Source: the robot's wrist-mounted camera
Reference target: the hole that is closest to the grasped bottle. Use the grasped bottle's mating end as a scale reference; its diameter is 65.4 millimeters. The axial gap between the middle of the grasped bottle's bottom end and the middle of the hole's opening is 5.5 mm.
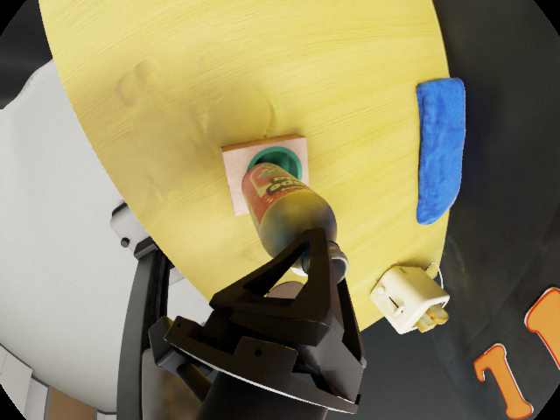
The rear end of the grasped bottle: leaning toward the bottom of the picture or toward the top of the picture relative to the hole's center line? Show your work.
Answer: Leading end at (265,185)
50 mm back along its center line: (274,197)
If it were straight, that would be at (276,200)
The difference has a component of 3.6 px toward the top of the picture
At about 0.78 px/mm, that's 3.6 / 0.78 = 4.6 mm
Its rear end leans asin(4.6 / 50) = 5° that way, so its leading end points toward the bottom of the picture
Answer: up
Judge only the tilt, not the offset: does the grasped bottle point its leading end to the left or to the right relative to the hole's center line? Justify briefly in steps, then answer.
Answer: Leading end at (265,185)
50 mm back along its center line: (274,197)
If it were straight, that would be at (276,200)
The difference has a component of 2.0 px to the left
At about 0.83 px/mm, that's 2.0 / 0.83 = 2.4 mm
Its rear end leans asin(2.4 / 50) = 3° that way, so its leading end points to the right
Answer: right
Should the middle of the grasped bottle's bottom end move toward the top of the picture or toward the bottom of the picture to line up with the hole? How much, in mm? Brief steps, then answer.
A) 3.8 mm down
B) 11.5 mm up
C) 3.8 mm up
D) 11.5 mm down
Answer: Leading end at (265,185), hole at (275,175)
Gap along the axis ≈ 5.5 mm
Pushed straight in, it lands at (264,184)
Its miss has a component of 7.8 px toward the bottom of the picture
Scale that way ≈ 0.68 px/mm
Offset = 7.8 / 0.68 = 11.5 mm
Answer: B
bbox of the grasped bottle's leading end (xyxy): [241, 162, 287, 207]
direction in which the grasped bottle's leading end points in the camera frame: [-0.27, -0.37, 0.89]
